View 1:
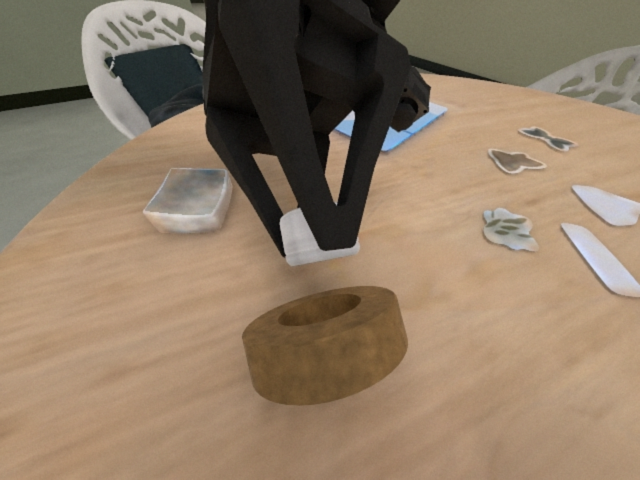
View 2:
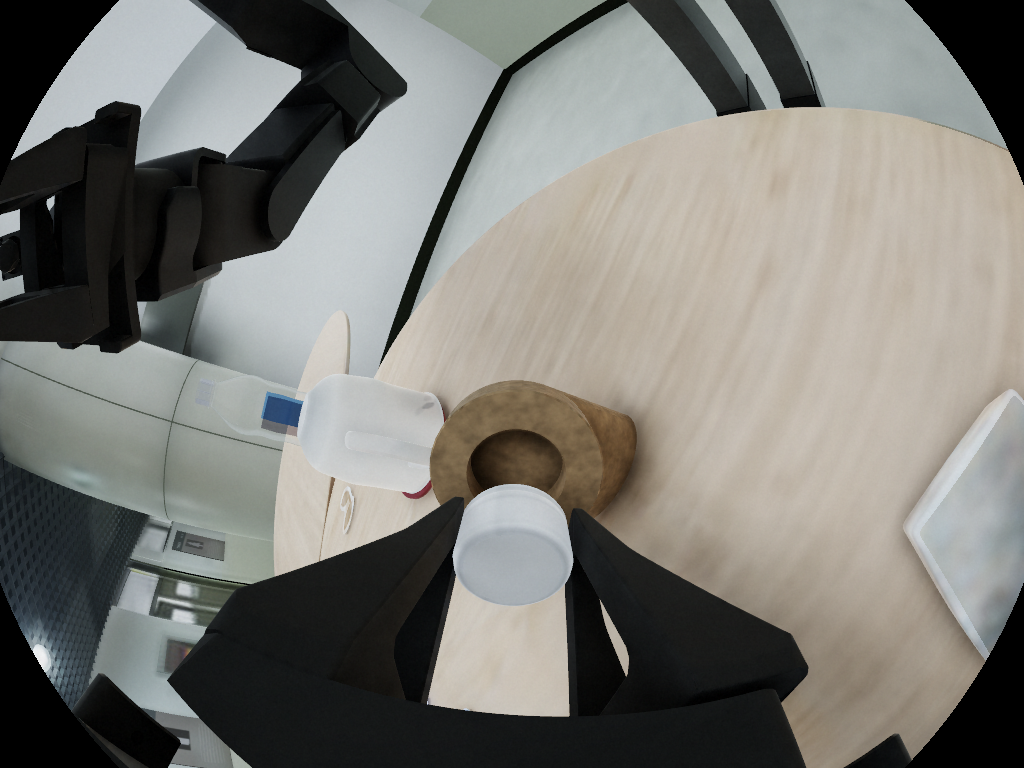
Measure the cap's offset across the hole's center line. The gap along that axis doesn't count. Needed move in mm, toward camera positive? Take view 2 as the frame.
8.0 mm
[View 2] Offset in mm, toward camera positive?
-8.0 mm
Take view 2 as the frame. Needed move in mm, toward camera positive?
8.0 mm
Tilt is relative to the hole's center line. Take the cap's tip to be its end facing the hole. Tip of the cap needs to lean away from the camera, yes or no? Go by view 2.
Yes
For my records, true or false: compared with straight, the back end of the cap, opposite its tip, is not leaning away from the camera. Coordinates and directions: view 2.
False
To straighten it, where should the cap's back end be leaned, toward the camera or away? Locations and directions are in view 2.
It should be leaned toward the camera.
